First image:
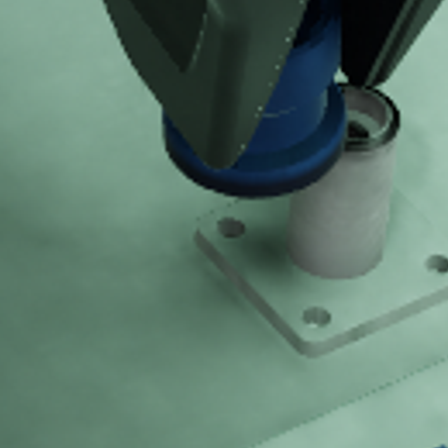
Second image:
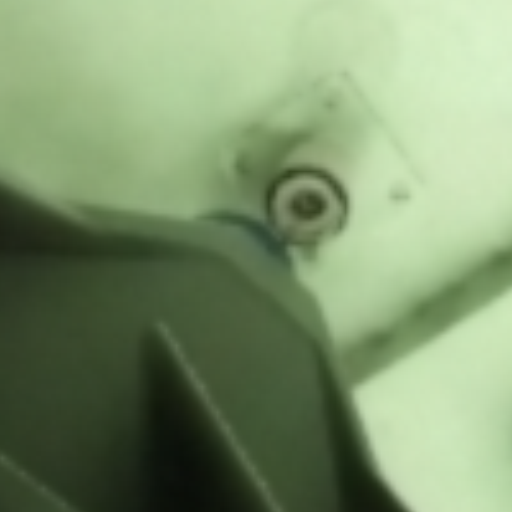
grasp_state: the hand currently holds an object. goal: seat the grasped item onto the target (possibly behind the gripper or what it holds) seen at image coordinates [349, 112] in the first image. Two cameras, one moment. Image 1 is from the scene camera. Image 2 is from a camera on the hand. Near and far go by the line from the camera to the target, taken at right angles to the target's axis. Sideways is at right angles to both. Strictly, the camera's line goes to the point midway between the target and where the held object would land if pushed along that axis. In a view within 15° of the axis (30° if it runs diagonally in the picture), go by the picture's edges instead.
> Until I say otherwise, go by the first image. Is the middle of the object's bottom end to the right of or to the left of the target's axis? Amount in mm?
Left, 7.3 mm
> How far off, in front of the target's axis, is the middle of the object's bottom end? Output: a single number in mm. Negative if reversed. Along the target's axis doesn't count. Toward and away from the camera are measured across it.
7.1
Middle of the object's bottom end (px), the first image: [254, 136]
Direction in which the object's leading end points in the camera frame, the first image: [-0.08, 0.68, 0.73]
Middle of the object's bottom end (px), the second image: [227, 277]
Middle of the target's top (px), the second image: [306, 208]
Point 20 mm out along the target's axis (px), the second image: [281, 263]
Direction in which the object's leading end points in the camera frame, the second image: [0.24, -0.28, 0.93]
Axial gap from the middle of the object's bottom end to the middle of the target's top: 2.7 mm
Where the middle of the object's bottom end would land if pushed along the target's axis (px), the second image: [231, 270]
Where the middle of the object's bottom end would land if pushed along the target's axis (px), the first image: [252, 162]
